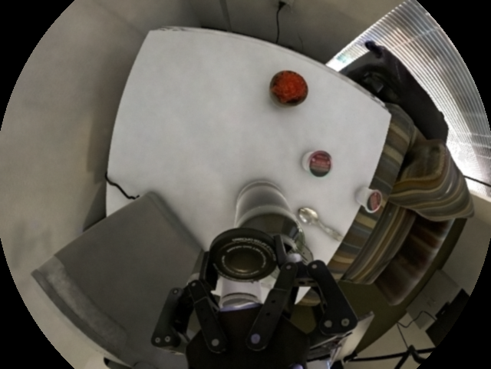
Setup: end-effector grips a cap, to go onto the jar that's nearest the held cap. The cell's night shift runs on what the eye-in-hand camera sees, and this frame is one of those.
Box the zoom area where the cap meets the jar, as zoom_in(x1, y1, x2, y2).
zoom_in(150, 179, 340, 369)
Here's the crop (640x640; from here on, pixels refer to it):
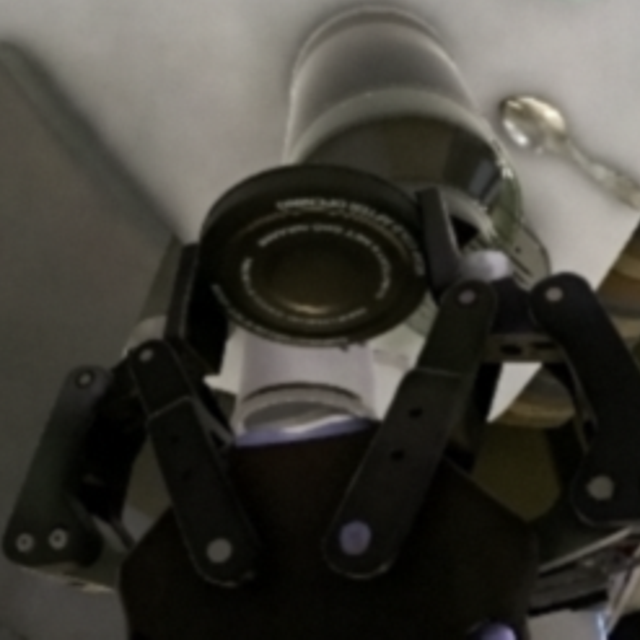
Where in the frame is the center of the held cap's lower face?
(316, 255)
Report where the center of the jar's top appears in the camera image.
(410, 284)
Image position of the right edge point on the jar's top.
(505, 271)
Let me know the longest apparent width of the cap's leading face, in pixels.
234 px
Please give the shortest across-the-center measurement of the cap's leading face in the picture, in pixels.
165 px
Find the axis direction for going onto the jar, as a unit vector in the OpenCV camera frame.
[0.02, -0.26, 0.97]
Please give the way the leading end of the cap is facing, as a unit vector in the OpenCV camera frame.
[0.01, -0.36, 0.93]
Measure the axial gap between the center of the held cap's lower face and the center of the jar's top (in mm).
5 mm
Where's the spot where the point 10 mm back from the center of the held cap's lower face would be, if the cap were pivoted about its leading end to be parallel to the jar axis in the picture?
(315, 277)
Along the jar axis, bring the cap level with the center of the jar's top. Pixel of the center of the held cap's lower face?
(317, 245)
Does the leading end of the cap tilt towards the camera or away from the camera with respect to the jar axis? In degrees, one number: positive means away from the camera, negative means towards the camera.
-6
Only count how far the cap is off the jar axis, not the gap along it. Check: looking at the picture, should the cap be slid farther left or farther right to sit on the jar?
Farther right
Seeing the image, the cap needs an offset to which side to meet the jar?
The right
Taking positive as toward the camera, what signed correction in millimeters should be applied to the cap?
-18 mm
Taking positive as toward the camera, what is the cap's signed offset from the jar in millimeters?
+18 mm
